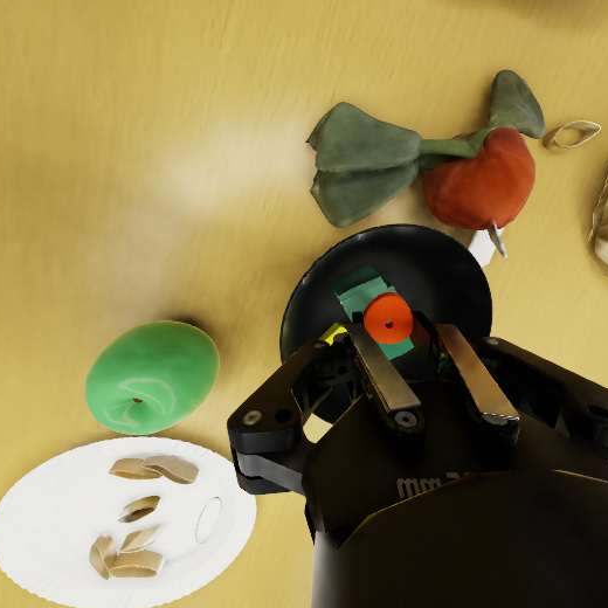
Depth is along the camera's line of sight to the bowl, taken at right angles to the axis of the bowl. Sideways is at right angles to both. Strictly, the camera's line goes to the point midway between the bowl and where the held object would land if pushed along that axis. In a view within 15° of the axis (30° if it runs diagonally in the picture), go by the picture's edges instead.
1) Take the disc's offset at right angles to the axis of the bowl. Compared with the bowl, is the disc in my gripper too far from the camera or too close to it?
It's too close to the camera.
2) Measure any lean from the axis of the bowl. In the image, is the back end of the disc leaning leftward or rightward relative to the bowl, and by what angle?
Leftward, 12°
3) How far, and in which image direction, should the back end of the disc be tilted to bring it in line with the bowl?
12° to the right
